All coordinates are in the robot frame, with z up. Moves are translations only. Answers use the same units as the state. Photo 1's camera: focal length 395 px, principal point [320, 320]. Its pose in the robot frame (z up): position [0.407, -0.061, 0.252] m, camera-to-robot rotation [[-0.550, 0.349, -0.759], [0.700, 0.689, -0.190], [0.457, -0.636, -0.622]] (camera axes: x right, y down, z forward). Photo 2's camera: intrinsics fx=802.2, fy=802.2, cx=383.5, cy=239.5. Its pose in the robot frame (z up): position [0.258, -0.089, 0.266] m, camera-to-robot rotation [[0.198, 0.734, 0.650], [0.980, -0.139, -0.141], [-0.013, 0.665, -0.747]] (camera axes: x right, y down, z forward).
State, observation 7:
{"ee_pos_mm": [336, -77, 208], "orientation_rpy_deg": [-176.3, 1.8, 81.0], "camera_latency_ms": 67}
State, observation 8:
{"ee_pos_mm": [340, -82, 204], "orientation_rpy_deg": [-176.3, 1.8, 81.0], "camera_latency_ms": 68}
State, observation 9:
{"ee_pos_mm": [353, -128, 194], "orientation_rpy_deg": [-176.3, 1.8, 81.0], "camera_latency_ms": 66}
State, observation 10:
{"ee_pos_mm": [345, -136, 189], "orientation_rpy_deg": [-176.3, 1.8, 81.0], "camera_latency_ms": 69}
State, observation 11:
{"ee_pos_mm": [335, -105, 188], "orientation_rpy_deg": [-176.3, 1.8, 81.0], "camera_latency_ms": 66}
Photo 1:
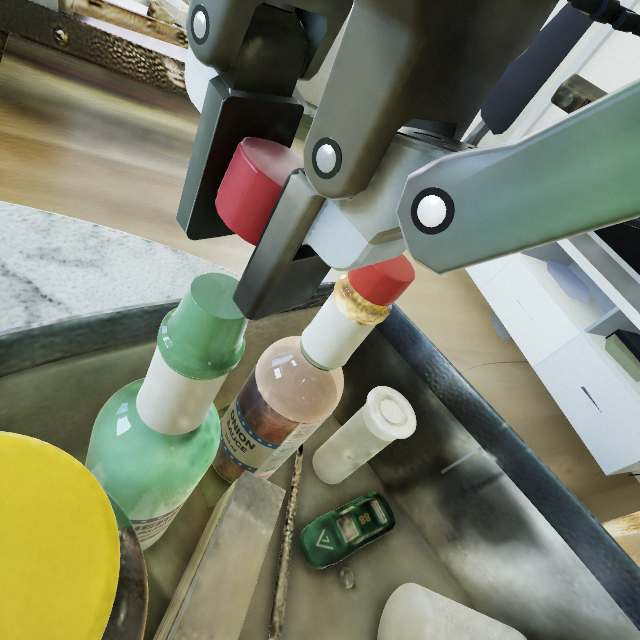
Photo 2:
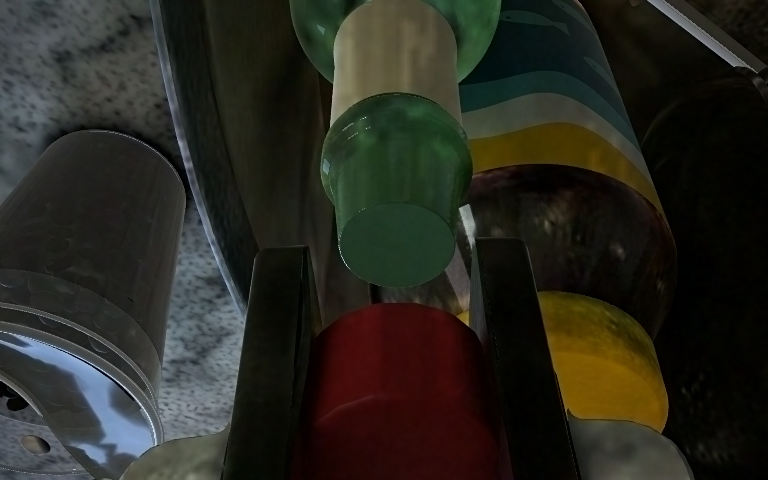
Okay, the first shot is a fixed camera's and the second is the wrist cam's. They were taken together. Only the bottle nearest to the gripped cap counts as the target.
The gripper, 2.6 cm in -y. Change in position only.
[0, -26, 0]

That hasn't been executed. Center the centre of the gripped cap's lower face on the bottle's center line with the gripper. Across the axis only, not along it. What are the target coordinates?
[337, -105, 188]

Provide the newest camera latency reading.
66 ms
